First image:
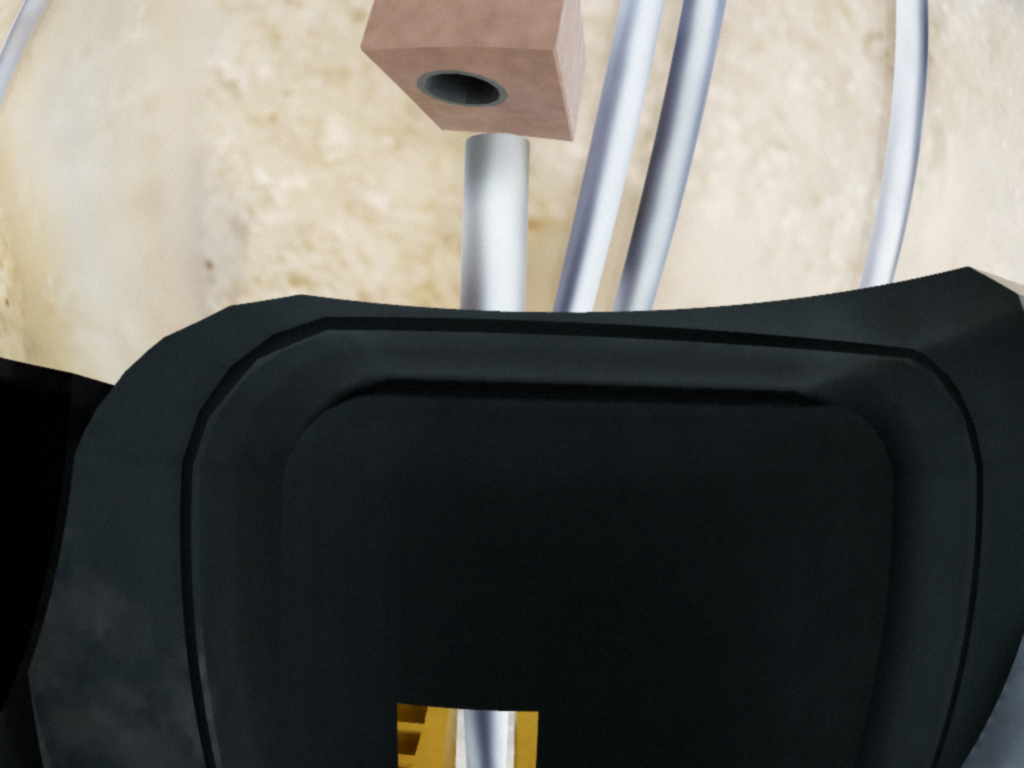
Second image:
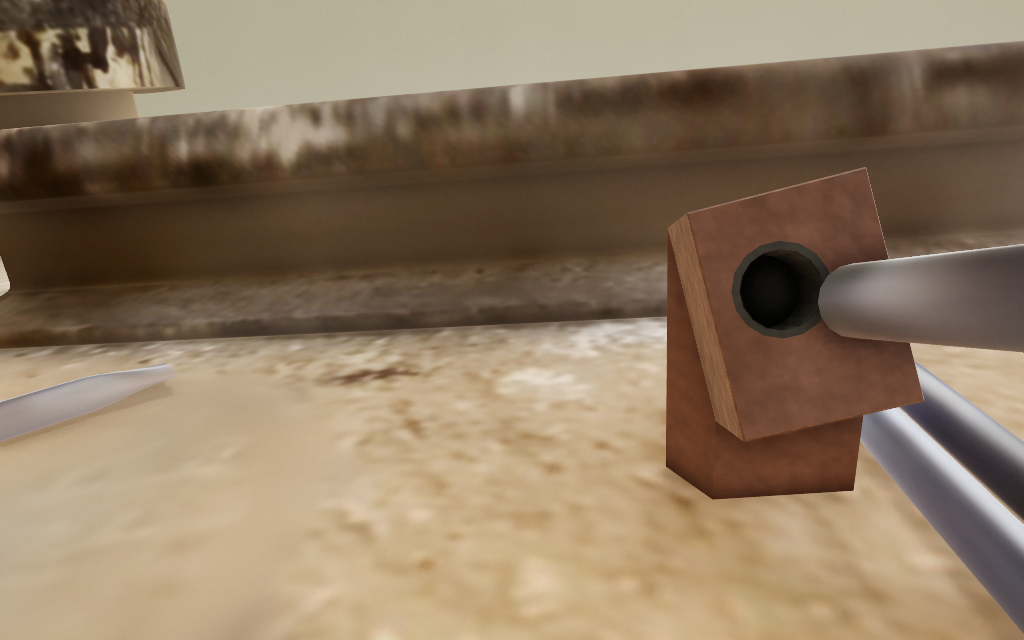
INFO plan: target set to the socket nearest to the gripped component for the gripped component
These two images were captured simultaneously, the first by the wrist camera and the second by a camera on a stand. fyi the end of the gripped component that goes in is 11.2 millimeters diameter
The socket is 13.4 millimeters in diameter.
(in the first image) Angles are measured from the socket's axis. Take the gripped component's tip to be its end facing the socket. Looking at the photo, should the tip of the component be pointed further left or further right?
It should be pointed further right.

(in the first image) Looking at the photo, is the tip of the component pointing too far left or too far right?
It's pointing too far left.

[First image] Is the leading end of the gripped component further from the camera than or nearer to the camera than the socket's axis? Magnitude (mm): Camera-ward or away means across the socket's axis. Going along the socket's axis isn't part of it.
1.4 mm further

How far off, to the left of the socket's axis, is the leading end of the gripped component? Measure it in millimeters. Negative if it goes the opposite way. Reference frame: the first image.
-8.0

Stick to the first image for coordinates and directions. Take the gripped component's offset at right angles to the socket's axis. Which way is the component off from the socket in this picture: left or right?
right

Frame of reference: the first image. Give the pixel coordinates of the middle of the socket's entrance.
(461, 90)

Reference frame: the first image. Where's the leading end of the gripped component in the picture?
(497, 142)

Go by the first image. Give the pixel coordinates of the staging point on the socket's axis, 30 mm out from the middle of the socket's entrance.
(430, 252)

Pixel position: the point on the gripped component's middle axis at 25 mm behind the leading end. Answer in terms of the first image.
(493, 281)

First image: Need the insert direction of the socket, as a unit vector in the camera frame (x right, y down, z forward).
[0.17, -0.97, -0.18]

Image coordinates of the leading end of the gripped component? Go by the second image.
(853, 300)

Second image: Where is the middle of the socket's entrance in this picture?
(781, 289)

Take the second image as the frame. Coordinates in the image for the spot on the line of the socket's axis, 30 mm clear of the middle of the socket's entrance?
(870, 281)

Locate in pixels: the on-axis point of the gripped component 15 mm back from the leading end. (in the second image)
(924, 299)

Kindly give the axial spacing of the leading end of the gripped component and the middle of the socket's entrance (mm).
8.4

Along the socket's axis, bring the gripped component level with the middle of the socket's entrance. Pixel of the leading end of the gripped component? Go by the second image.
(830, 301)

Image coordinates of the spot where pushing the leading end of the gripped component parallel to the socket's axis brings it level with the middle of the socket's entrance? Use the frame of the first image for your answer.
(505, 100)
